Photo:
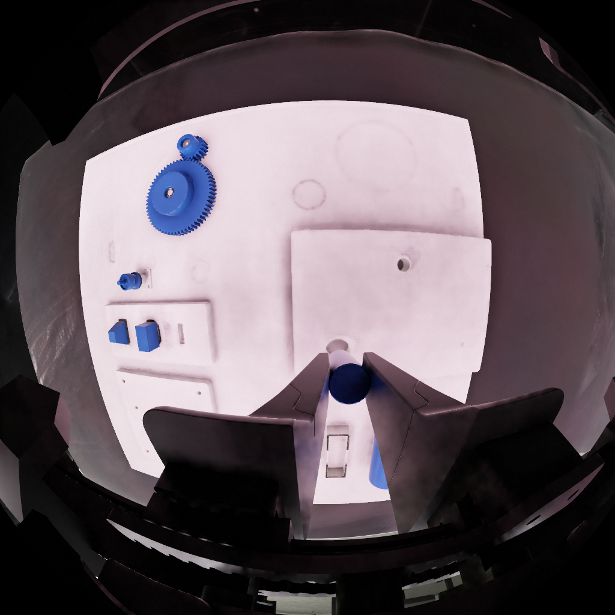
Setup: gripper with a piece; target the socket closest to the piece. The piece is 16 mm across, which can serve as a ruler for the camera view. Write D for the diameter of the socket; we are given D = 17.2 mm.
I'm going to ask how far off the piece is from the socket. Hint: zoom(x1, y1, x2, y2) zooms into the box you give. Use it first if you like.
zoom(280, 310, 420, 450)
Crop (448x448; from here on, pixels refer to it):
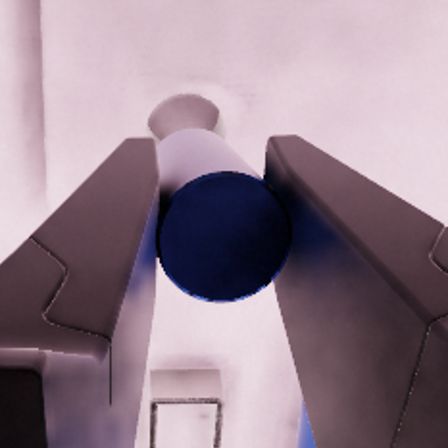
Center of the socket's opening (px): (185, 131)
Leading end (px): (192, 172)
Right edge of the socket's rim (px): (225, 124)
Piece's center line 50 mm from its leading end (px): (224, 239)
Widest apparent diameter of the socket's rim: 80 px
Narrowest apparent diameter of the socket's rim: 74 px
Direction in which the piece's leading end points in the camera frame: [0.05, 0.07, 1.00]
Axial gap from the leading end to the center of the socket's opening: 31.8 mm
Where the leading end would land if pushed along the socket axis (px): (182, 115)
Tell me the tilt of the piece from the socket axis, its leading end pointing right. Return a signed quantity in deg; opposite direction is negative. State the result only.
-3
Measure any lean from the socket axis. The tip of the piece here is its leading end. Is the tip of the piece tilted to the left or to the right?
The tip is tilted to the left.
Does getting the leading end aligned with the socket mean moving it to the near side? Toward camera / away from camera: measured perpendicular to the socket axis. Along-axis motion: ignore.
No
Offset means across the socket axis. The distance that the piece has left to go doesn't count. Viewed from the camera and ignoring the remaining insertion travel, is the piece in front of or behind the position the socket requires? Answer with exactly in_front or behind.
in_front
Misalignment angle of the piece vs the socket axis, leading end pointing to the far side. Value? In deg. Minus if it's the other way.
13
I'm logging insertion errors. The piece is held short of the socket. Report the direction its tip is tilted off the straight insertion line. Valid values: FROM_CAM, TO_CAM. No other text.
FROM_CAM
